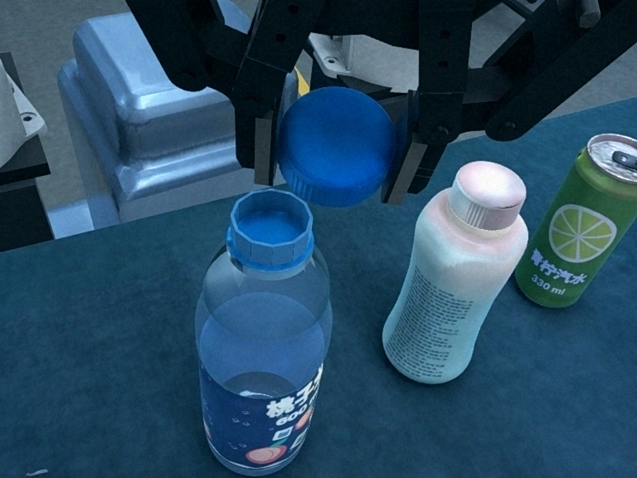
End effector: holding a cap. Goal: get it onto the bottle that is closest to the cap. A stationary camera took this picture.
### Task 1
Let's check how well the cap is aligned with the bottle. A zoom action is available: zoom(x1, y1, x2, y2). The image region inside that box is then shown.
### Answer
zoom(170, 100, 460, 390)
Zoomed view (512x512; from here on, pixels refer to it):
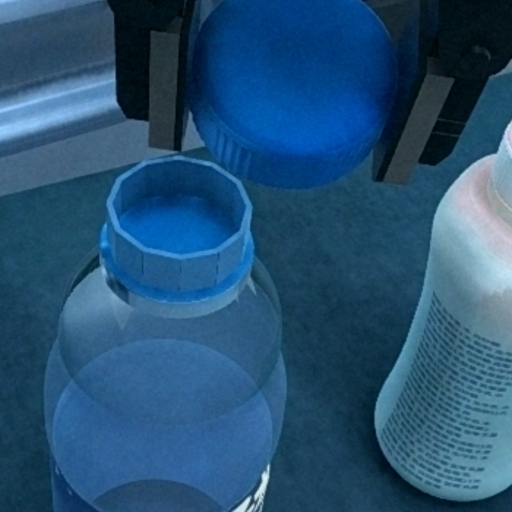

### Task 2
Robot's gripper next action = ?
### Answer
Swing the cap's rear end 23.8° further from the camera, pivoting on its lower end. Move the cap 20.9 mm to the left and 8.5 mm further from the camera. Then slide it straight on.

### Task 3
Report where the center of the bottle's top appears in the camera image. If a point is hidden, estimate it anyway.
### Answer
(180, 205)

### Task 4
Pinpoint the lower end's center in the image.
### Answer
(288, 98)

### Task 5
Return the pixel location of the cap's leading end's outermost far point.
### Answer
(296, 12)

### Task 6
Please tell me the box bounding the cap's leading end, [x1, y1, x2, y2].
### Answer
[189, 11, 385, 190]

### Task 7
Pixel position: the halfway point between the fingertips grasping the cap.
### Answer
(284, 115)

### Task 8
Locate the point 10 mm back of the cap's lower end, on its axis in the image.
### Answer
(294, 74)

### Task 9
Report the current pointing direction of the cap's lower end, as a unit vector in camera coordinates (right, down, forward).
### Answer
[-0.09, 0.33, 0.94]

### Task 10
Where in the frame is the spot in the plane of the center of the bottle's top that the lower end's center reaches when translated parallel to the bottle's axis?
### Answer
(265, 240)

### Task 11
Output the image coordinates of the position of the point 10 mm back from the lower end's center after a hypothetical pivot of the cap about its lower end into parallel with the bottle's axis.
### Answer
(294, 58)

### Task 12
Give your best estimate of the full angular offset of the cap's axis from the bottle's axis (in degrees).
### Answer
23.9
